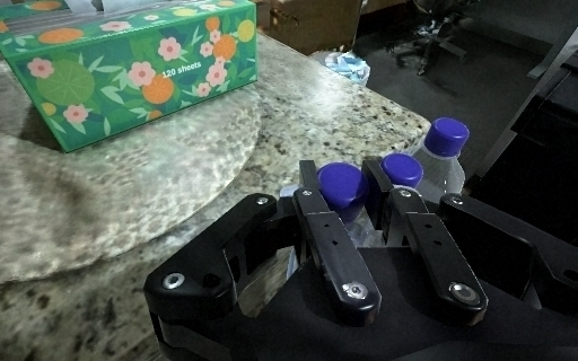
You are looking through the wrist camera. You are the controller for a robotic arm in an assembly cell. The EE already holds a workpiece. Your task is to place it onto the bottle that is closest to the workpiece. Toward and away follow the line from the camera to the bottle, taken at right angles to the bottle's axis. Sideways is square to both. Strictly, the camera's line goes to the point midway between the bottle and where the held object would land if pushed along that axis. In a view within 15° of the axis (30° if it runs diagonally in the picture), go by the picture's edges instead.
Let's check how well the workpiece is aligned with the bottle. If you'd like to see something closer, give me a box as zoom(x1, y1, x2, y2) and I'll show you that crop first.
zoom(270, 170, 390, 290)
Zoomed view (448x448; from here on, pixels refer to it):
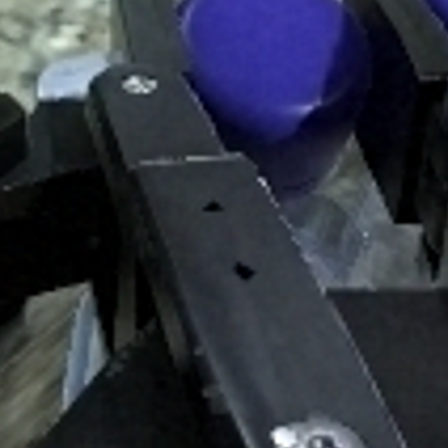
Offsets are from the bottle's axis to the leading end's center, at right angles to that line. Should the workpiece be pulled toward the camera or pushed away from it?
pulled
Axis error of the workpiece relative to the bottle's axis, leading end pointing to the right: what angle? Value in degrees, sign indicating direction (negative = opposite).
-1
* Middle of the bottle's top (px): [299, 242]
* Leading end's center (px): [247, 123]
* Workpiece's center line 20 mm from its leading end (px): [271, 38]
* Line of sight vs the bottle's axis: 36°
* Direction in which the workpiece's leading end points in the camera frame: [-0.05, 0.64, 0.77]
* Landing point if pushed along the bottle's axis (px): [234, 170]
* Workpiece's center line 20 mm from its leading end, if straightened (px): [271, 32]
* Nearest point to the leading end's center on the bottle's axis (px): [316, 196]
